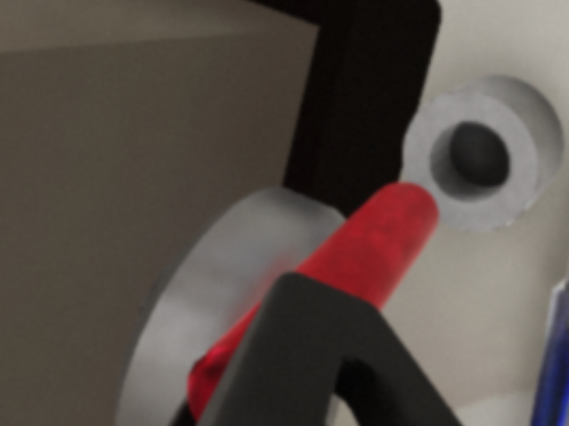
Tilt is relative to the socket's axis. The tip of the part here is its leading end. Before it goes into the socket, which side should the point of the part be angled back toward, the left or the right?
It should be angled back toward the right.
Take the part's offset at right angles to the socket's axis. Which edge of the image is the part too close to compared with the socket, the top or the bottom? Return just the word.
bottom
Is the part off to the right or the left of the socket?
It's off to the left.
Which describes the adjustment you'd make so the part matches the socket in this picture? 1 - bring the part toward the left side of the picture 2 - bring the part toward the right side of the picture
2
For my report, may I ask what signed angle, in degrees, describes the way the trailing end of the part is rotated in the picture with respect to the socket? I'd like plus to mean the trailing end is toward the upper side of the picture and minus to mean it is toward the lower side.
-4.0°
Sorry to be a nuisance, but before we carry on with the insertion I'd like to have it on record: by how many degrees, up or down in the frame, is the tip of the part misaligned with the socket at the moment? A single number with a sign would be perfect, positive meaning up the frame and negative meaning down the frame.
+4.0°
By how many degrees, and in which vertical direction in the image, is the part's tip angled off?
4.0° up
